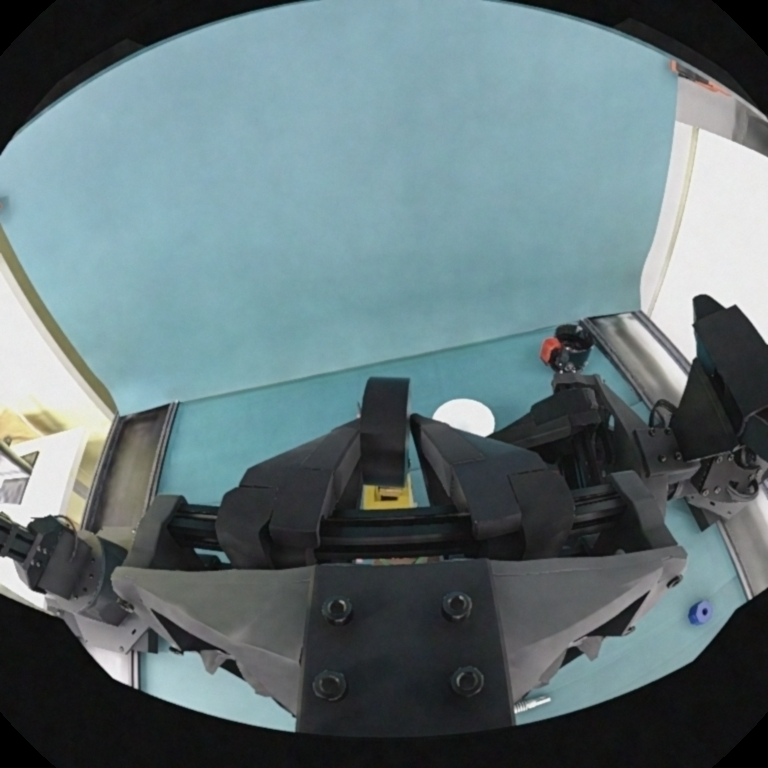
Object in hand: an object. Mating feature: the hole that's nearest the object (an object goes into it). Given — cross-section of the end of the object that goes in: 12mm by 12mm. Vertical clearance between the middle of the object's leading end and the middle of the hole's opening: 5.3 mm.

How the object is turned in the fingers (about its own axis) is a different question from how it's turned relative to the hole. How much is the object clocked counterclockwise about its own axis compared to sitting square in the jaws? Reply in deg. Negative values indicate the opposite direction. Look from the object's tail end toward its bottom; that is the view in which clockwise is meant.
-7

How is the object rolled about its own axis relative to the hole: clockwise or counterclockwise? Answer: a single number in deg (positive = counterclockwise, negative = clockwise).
-5

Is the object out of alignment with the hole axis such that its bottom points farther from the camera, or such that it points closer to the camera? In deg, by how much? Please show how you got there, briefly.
If it were straight, the object would be seen about 27° from end-on
It's seen about 30° from end-on
Its tail end leans 30 - 27 = 3° farther from the camera, so its bottom points closer to the camera
So: closer, 3°

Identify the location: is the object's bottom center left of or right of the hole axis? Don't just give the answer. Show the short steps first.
Bottom at (392, 488), hole at (386, 490)
Gap along the axis ≈ 5.3 mm
Pushed straight in, it lands at (393, 492)
Its miss has a component of 5.8 px right
Scale that way ≈ 1.73 px/mm
Offset = 5.8 / 1.73 = 3.4 mm
So: right

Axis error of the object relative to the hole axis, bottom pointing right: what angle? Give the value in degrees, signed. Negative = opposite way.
-5

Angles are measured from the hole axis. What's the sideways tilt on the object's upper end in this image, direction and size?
Right, 5°
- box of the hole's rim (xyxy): [375, 480, 397, 501]
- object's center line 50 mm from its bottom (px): (388, 432)
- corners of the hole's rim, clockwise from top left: (375, 481), (397, 480), (397, 500), (375, 501)
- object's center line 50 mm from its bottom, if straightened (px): (380, 440)
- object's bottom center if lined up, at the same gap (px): (385, 486)
